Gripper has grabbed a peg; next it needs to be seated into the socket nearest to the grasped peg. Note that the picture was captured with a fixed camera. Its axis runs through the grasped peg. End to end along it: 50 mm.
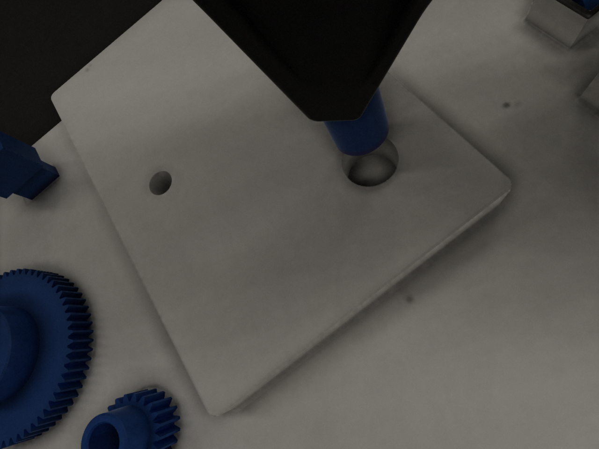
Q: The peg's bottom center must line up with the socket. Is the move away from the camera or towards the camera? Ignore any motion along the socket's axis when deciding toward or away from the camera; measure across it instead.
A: Towards

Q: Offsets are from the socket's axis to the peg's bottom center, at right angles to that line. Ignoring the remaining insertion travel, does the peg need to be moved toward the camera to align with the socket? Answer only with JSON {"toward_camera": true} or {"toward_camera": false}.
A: {"toward_camera": true}

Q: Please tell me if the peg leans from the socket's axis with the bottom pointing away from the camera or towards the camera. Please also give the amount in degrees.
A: 7° towards

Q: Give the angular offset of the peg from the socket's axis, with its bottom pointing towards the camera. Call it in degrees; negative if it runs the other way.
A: 7

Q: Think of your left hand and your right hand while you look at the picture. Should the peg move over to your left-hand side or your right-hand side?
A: It should move over to the right-hand side.

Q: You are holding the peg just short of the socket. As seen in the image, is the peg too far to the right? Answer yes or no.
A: No

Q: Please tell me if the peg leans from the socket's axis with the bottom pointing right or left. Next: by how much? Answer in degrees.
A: 7° right

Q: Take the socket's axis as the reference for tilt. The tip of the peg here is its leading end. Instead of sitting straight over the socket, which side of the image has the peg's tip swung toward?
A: Right

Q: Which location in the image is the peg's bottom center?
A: (361, 132)

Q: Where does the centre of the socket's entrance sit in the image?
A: (369, 160)

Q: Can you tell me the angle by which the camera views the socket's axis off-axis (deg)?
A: 26

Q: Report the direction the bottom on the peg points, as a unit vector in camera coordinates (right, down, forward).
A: [0.39, 0.36, 0.85]

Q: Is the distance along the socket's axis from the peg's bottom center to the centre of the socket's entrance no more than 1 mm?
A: No

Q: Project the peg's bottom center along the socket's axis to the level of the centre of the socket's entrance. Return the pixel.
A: (363, 146)

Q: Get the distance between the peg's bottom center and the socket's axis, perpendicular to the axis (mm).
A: 5.0
